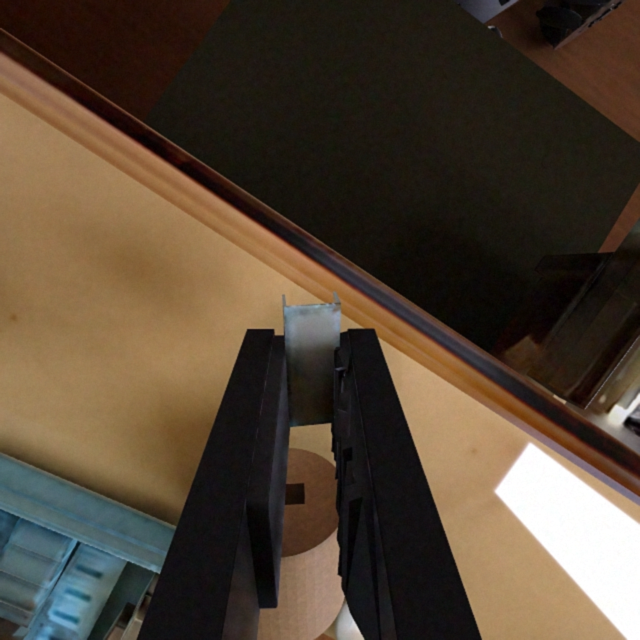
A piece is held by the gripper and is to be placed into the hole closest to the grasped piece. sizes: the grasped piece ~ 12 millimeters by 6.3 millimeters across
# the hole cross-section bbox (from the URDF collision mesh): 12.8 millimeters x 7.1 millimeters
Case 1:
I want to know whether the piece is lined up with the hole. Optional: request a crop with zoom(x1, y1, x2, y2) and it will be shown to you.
zoom(130, 230, 440, 540)
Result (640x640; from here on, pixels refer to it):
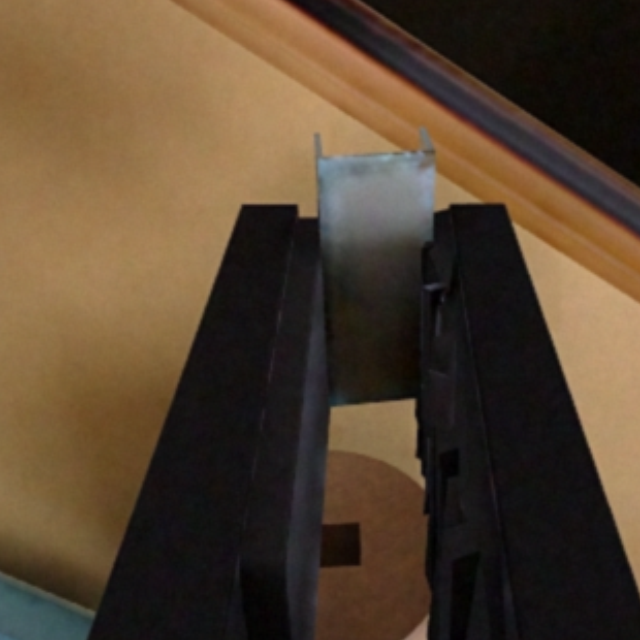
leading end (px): (375, 384)
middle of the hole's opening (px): (312, 546)
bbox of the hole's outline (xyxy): [262, 522, 361, 571]
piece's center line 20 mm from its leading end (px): (374, 247)
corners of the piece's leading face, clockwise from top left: (325, 371), (419, 363), (427, 397), (328, 407)
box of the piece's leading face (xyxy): [325, 363, 427, 407]
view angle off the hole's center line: 42 degrees
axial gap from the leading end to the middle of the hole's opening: 25 mm
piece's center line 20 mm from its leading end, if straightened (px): (373, 241)
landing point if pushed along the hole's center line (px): (378, 531)

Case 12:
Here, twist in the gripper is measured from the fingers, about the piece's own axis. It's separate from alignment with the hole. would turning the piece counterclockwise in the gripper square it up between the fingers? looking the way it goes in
no

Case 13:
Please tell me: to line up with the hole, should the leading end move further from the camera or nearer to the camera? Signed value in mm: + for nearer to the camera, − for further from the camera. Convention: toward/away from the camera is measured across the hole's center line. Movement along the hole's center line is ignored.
2

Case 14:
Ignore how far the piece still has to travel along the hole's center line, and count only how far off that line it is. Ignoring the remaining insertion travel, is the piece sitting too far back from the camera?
Yes.

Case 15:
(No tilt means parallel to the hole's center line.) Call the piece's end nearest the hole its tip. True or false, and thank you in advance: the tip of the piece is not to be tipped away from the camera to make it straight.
True

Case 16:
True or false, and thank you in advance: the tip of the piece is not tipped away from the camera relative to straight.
False

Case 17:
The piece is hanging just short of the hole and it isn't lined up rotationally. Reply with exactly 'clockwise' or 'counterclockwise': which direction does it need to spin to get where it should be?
clockwise

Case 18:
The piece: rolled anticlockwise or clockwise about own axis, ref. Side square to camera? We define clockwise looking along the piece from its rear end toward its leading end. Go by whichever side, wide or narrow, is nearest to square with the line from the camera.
anticlockwise
